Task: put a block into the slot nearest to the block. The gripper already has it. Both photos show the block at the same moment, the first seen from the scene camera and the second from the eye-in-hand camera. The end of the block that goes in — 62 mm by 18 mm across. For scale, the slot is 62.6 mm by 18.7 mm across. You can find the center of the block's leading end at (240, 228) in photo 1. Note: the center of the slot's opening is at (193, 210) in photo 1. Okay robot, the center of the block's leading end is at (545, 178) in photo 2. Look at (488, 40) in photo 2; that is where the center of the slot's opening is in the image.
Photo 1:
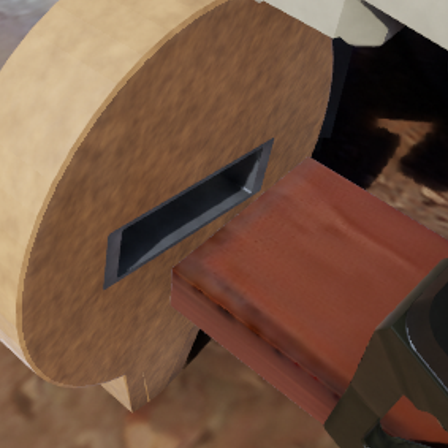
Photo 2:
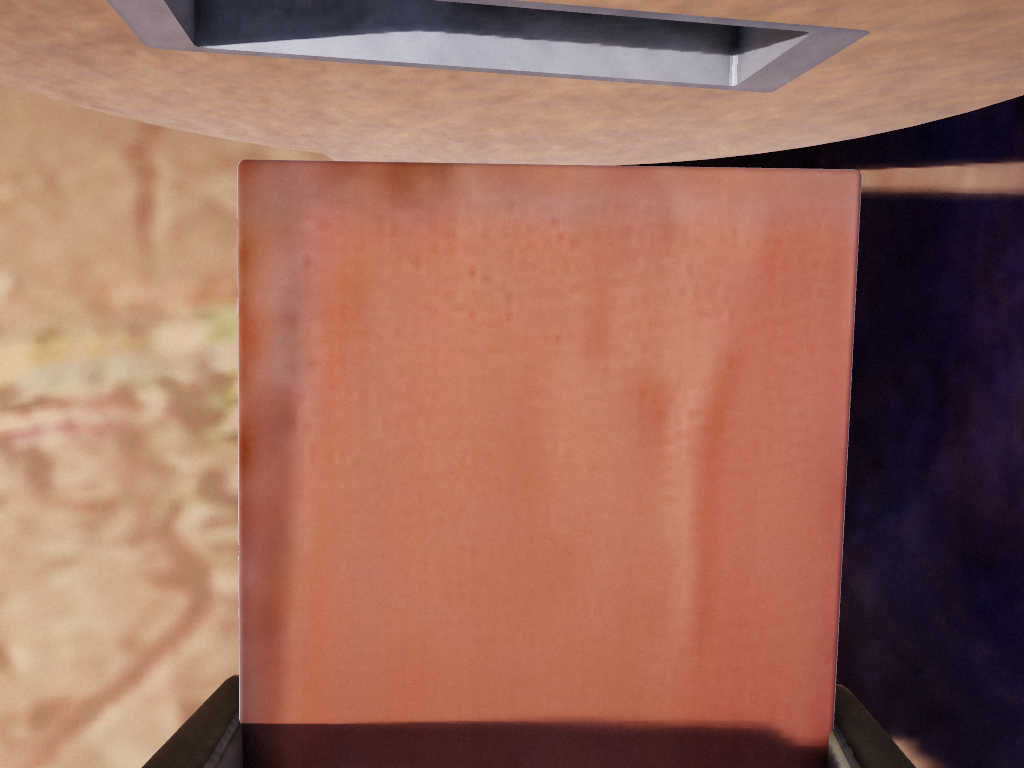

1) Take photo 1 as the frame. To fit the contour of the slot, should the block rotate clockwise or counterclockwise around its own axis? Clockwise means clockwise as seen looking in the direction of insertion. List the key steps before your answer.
Across its leading end, its midline runs from (169, 287) to (303, 175)
Matched to the slot, that would run from (171, 275) to (300, 188)
So it's rolled about 10° counterclockwise
Answer: Clockwise
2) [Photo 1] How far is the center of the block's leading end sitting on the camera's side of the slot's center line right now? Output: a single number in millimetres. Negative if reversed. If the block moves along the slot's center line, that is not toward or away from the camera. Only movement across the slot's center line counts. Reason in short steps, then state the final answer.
Photo 1: leading end at (240, 228), slot at (193, 210)
Photo 2: leading end at (545, 178), slot at (488, 40)
Let g be the gap along the axis, d the offset away from photo 1's camera, and s the offset downward in photo 1
s ≈ -3.4 mm
In photo 1 it looks 14.9 mm out along the axis: 0.9 g + 0.44 d = 14.9
In photo 2 it looks 6.6 mm across the axis (right is positive): 0.63 d - 0.78 s = 6.6
Solving: g = 13.5 mm, d = 6.3 mm
Answer: -6.3
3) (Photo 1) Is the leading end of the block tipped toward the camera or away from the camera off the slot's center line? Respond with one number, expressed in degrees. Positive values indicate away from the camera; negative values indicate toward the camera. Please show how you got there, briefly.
Leading end at (240, 228)
30 mm back along its center line: (321, 283)
If it were straight, that would be at (321, 283)
The difference has a component of 0.4 px away from the camera
At about 0.97 px/mm, that's 0.4 / 0.97 = 0.4 mm
Its back end leans asin(0.4 / 30) = 1° that way, so its leading end points toward the camera
Answer: -1
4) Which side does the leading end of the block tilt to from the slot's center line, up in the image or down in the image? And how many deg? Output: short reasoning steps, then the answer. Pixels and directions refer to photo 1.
Leading end at (240, 228)
30 mm back along its center line: (321, 283)
If it were straight, that would be at (321, 283)
The difference has a component of 0.5 px down in the image
At about 3.55 px/mm, that's 0.5 / 3.55 = 0.1 mm
Its back end leans asin(0.1 / 30) = 0° that way
Answer: 0 degrees
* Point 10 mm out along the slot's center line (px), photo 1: (218, 227)
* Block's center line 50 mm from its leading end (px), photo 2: (535, 625)
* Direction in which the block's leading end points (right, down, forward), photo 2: [0.02, -1.00, -0.07]
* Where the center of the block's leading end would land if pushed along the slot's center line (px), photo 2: (549, 51)
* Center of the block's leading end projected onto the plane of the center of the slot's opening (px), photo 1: (206, 205)
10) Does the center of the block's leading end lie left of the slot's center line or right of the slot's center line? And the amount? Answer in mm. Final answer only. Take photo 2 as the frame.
Right, 6.5 mm
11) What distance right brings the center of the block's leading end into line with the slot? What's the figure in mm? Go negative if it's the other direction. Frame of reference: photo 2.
-6.5
